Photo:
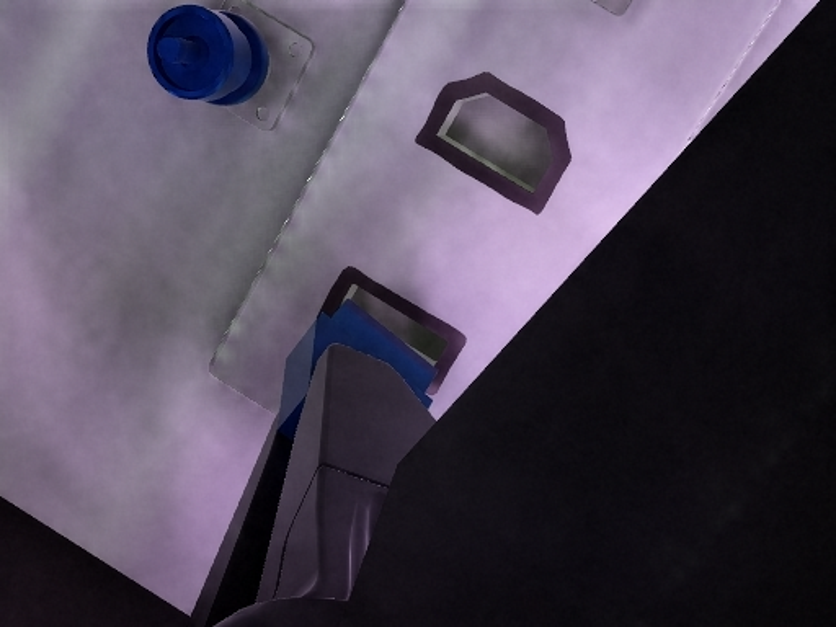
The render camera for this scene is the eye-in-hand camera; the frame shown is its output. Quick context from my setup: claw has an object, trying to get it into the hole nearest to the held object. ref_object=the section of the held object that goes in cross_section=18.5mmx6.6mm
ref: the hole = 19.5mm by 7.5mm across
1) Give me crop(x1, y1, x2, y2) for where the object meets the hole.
crop(270, 200, 480, 410)
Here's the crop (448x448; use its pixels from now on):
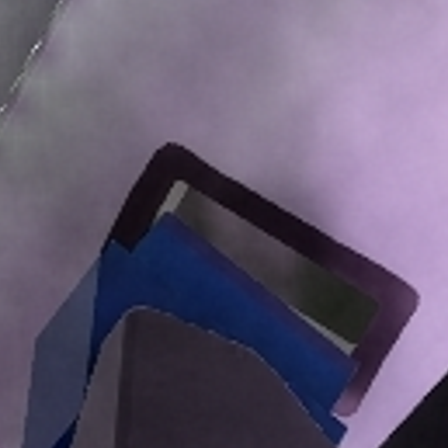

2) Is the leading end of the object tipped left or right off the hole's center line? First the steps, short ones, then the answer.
Leading end at (240, 314)
10 mm back along its center line: (194, 378)
If it were straight, that would be at (212, 347)
The difference has a component of 19.7 px left
At about 13.74 px/mm, that's 19.7 / 13.74 = 1.4 mm
Its back end leans asin(1.4 / 10) = 8° that way, so its leading end points right
Answer: right

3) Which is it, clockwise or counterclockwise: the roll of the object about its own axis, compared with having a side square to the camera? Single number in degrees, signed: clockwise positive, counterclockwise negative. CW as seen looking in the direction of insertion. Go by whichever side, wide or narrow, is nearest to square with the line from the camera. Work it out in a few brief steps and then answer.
Across its leading end, its midline runs from (145, 238) to (335, 391)
Square to the camera, that would run from (141, 243) to (339, 386)
So it's rolled about 3° clockwise
Answer: +3

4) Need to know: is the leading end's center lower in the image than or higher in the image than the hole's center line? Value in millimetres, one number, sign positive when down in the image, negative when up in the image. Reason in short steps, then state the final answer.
Leading end at (240, 314), hole at (256, 278)
Gap along the axis ≈ 9.5 mm
Pushed straight in, it lands at (264, 288)
Its miss has a component of 9.1 px down in the image
Scale that way ≈ 12.14 px/mm
Offset = 9.1 / 12.14 = 0.7 mm
Answer: +0.7

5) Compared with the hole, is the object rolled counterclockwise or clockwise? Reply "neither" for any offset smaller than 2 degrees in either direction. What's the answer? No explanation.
clockwise

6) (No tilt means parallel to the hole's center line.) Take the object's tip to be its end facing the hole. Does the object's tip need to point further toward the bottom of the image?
Yes

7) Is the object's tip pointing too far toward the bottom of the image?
No
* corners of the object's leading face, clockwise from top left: (167, 209), (360, 364), (311, 417), (123, 266)
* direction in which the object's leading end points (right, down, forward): [0.30, -0.43, 0.85]
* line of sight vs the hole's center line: 17 degrees
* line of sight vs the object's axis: 34 degrees
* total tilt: 17 degrees
